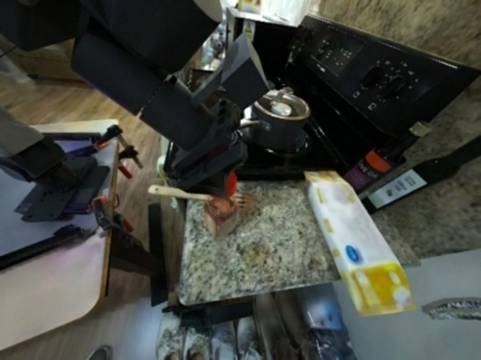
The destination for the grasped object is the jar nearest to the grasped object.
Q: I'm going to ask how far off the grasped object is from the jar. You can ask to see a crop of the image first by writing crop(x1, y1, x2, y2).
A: crop(160, 140, 260, 240)
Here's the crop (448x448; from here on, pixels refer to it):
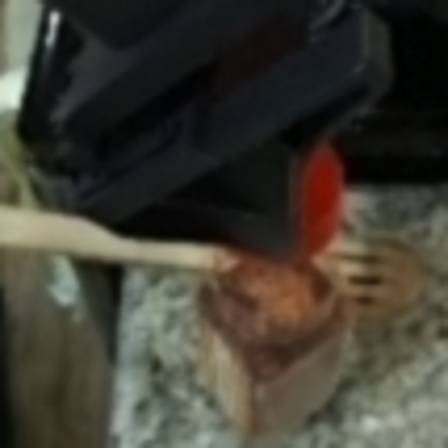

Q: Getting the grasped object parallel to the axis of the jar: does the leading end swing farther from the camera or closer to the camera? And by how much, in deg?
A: Closer, 0.5°

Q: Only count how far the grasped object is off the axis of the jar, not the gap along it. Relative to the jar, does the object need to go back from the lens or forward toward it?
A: Forward toward the lens, 21 mm.

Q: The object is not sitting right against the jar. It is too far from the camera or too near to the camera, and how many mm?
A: Too far from the camera, by 21 mm.

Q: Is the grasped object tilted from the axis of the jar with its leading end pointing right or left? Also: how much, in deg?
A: Right, 8.5°

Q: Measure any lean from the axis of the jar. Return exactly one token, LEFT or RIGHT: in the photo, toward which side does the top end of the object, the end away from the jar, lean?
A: LEFT

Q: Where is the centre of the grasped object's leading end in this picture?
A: [276, 209]

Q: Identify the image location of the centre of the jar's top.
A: [277, 258]

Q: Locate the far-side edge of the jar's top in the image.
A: [280, 206]

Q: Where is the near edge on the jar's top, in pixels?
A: [274, 317]

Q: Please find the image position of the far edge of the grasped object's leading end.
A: [280, 155]

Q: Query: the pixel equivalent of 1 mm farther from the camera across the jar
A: 2.2

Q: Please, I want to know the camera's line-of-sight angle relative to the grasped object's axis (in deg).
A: 35.2°

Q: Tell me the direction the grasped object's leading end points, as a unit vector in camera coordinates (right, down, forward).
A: [0.02, 0.60, 0.80]

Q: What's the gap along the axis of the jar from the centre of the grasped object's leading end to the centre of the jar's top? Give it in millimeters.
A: Hard to tell from this far: roughly 0 to 10 mm. A closer look would settle it.

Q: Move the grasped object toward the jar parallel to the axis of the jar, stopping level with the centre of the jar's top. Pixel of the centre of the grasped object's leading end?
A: [276, 215]
